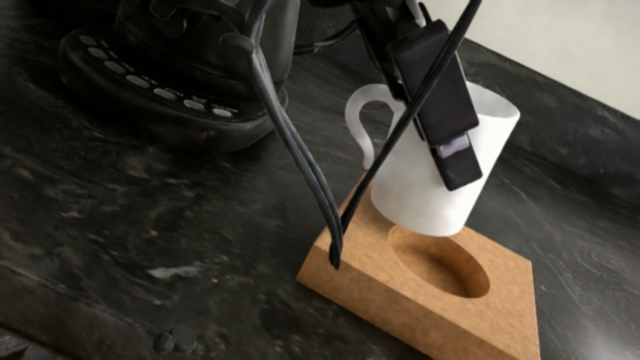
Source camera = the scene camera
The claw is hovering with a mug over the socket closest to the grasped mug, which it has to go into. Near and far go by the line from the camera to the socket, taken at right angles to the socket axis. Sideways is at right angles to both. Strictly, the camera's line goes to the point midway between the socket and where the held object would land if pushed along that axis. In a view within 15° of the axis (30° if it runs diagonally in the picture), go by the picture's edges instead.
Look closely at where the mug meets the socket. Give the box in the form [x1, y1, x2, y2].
[250, 110, 490, 350]
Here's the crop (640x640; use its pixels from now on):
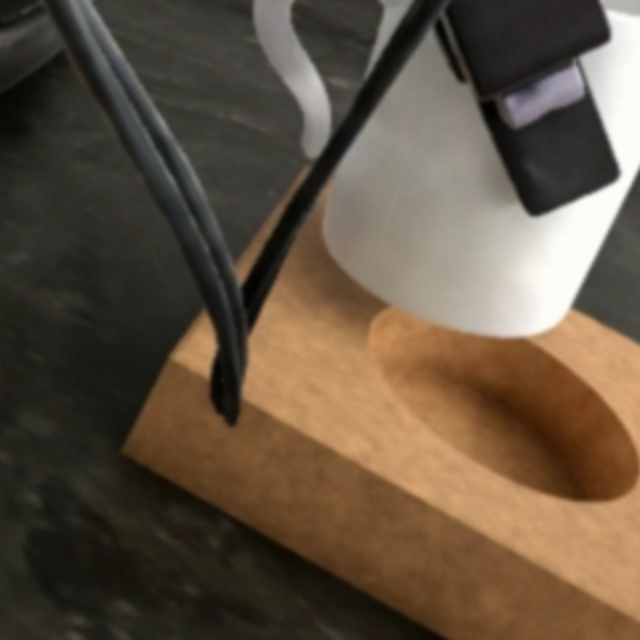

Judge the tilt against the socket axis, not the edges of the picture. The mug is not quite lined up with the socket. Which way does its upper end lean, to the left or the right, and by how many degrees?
To the left, 8°

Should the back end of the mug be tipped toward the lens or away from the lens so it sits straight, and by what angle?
Away from the lens, 4°

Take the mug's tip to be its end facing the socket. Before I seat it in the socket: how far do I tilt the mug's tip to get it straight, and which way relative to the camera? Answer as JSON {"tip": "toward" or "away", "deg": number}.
{"tip": "toward", "deg": 4}

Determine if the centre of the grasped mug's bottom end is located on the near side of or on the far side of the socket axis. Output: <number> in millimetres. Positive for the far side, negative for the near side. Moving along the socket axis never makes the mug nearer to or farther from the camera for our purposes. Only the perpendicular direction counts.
22.9

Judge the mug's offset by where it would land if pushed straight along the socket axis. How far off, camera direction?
22.9 mm too far from the camera.
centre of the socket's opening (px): (504, 395)
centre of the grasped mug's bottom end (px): (442, 267)
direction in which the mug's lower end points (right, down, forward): [-0.25, 0.86, 0.44]
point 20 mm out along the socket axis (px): (546, 329)
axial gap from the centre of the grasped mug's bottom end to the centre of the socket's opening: 10.5 mm
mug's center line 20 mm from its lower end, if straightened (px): (480, 202)
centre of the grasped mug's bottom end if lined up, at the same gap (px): (526, 361)
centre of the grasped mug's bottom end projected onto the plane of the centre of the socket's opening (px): (423, 300)
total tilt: 8 deg
